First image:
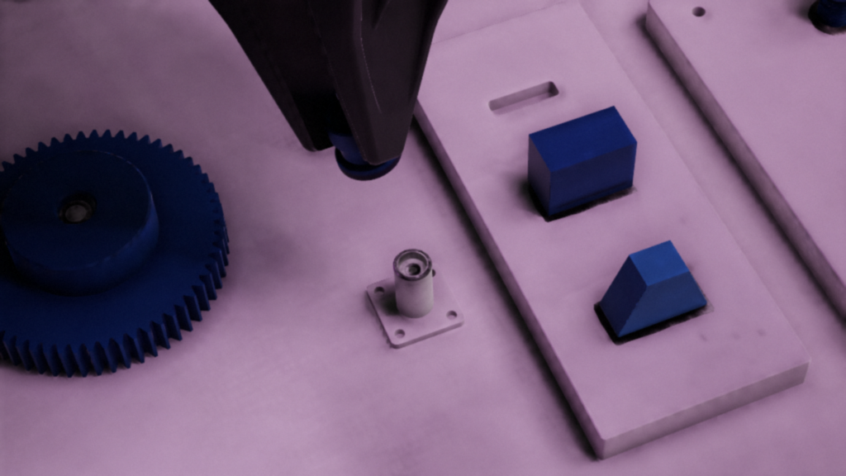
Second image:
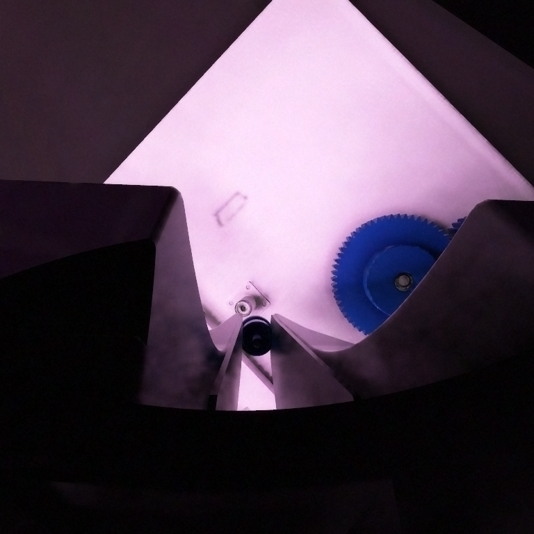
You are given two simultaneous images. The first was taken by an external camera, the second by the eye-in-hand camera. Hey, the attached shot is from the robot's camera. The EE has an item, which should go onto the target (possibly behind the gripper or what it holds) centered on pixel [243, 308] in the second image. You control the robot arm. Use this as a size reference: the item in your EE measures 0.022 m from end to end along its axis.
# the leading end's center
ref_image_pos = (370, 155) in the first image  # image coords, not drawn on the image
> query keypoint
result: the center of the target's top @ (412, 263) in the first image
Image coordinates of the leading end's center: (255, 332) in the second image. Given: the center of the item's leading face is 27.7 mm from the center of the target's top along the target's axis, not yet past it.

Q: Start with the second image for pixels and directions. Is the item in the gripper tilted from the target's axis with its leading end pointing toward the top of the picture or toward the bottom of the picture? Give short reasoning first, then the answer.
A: Leading end at (255, 332)
20 mm back along its center line: (257, 341)
If it were straight, that would be at (247, 346)
The difference has a component of 4.7 px toward the top of the picture
At about 2.85 px/mm, that's 4.7 / 2.85 = 1.6 mm
Its back end leans asin(1.6 / 20) = 5° that way, so its leading end points toward the bottom of the picture
Answer: Down

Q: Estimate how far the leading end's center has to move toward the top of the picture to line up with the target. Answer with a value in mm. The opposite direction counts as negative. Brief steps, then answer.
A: Leading end at (255, 332), target at (243, 308)
Gap along the axis ≈ 27.7 mm
Pushed straight on, it lands at (263, 318)
Its miss has a component of 8.8 px toward the bottom of the picture
Scale that way ≈ 2.06 px/mm
Offset = 8.8 / 2.06 = 4.3 mm
Answer: 4.3

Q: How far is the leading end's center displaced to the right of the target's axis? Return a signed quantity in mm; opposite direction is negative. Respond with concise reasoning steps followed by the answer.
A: Leading end at (255, 332), target at (243, 308)
Gap along the axis ≈ 27.7 mm
Pushed straight on, it lands at (263, 318)
Its miss has a component of 20.2 px right
Scale that way ≈ 2.06 px/mm
Offset = 20.2 / 2.06 = 9.8 mm
Answer: 9.8

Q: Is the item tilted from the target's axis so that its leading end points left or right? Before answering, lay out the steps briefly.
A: Leading end at (255, 332)
20 mm back along its center line: (257, 341)
If it were straight, that would be at (247, 346)
The difference has a component of 9.7 px right
At about 2.87 px/mm, that's 9.7 / 2.87 = 3.4 mm
Its back end leans asin(3.4 / 20) = 10° that way, so its leading end points left
Answer: Left
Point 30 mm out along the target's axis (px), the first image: (406, 176)
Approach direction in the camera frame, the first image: [0.03, 0.59, 0.81]
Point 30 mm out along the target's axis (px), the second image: (230, 322)
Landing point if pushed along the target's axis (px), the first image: (378, 235)
